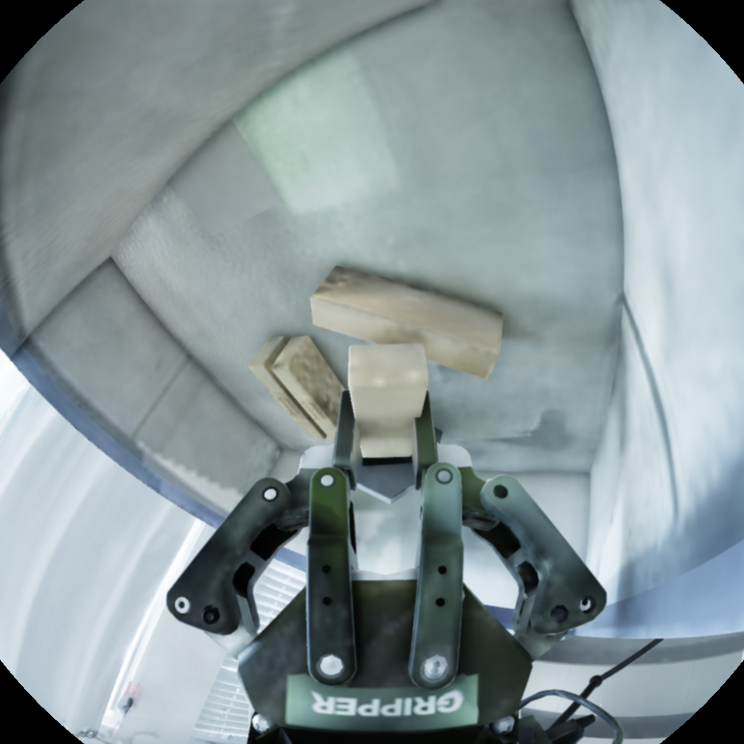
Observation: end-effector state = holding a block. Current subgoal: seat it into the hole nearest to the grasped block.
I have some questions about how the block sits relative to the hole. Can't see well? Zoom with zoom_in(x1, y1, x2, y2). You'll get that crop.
zoom_in(320, 340, 470, 490)
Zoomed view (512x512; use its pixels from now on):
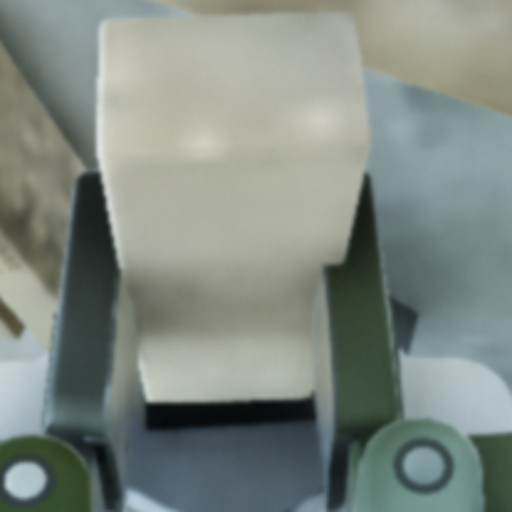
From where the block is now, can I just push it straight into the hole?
Not yet. Swing the block's tail end 4° to the near side, pivoting on its leading end. Twist it 2° counterclockwise, as seen from its tail end. Then guide it straight in.
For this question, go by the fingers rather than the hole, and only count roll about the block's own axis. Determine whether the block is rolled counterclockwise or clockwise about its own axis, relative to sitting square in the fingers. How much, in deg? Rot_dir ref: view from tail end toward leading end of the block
1° counterclockwise
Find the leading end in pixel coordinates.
[227, 355]
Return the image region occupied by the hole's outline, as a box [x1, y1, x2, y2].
[130, 293, 333, 431]
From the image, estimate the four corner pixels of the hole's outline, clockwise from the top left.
[130, 305], [321, 293], [333, 418], [134, 431]
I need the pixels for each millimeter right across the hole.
6.4
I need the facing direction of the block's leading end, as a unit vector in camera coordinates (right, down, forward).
[0.06, 0.53, 0.85]
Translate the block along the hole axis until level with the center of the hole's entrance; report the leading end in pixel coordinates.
[228, 364]
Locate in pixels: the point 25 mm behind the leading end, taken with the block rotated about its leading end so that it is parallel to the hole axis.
[223, 304]
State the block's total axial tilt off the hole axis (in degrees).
4
